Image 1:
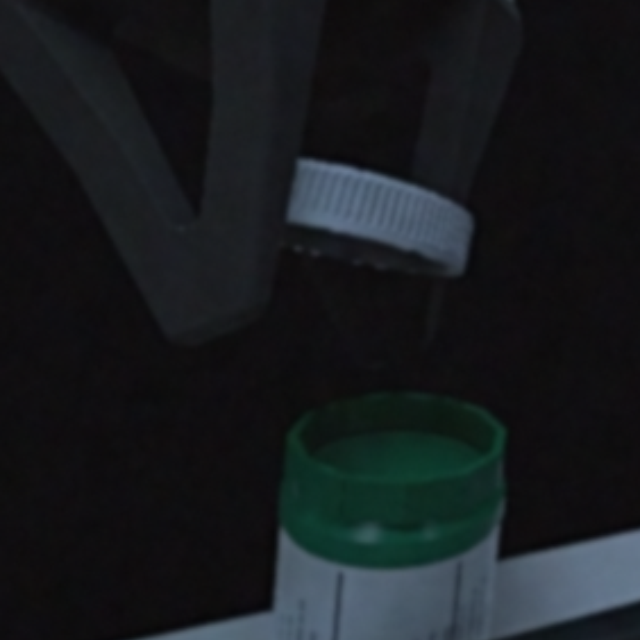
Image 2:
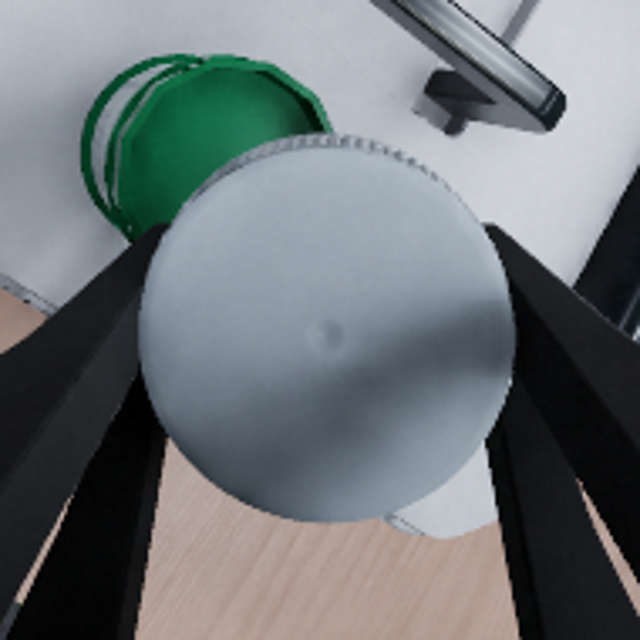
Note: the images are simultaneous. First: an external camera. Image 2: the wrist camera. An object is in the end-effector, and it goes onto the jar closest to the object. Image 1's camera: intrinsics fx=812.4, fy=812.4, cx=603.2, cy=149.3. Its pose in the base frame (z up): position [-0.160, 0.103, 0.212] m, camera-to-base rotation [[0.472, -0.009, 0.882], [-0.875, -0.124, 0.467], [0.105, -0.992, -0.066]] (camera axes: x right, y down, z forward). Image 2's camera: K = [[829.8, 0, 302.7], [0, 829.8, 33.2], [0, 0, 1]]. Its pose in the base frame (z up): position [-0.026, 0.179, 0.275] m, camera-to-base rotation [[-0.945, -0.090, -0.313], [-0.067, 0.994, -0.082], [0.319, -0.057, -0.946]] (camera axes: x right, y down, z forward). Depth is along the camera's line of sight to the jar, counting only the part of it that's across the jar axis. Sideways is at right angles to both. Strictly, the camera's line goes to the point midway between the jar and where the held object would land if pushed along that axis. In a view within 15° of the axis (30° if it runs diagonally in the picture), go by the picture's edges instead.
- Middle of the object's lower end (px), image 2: (325, 307)
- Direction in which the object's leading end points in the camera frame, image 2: [0.04, -0.01, 1.00]
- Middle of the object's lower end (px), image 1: (341, 247)
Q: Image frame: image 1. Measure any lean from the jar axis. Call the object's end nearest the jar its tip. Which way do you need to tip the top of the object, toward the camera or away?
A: toward
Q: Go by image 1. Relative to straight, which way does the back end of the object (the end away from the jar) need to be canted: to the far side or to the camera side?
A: Camera side
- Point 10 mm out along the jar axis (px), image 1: (405, 374)
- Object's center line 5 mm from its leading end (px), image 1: (349, 218)
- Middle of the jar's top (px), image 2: (234, 173)
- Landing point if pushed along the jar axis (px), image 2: (258, 257)
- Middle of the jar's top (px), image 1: (400, 432)
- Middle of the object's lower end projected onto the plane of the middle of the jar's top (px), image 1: (326, 420)
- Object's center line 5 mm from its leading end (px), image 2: (325, 323)
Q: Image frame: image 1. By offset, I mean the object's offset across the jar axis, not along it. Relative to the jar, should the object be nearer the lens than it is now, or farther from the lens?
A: Nearer
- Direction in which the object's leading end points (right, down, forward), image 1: [-0.18, 0.94, -0.29]
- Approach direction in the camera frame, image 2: [-0.32, 0.06, 0.95]
